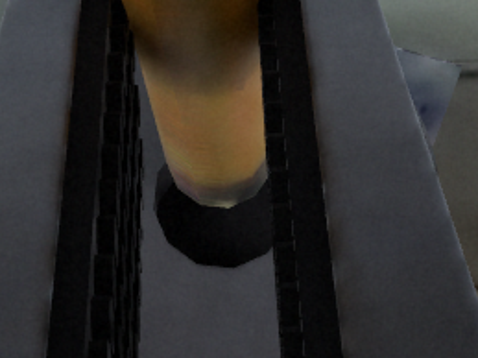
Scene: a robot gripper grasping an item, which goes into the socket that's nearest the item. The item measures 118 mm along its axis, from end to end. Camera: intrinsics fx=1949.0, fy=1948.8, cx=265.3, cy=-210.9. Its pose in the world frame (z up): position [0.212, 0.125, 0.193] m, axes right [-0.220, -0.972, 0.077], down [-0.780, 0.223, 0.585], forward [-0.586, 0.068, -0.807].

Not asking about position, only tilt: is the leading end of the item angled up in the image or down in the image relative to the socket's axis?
Up

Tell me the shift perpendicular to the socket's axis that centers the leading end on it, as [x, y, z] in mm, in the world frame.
[-1.3, -0.1, 2.1]

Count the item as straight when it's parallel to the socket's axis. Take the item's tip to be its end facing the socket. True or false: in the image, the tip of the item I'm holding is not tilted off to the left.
True

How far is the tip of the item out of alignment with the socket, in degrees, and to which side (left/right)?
3 degrees, right

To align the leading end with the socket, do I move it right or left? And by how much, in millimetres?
0.5 mm right

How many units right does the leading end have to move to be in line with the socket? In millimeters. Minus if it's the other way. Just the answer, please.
0.5

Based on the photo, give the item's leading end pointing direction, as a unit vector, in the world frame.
[-0.82, 0.13, -0.55]

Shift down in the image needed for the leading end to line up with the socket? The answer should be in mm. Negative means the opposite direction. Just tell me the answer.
2.4

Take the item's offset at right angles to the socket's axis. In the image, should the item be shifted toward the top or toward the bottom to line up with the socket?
Toward the bottom

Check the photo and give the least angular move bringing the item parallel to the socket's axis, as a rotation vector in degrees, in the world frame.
[2, 3, -3]
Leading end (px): [220, 155]
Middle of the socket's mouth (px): [222, 198]
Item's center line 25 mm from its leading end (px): [212, 111]
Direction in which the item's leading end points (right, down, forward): [0.01, 0.35, 0.94]
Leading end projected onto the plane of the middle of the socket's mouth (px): [218, 176]
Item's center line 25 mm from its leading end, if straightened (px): [227, 94]
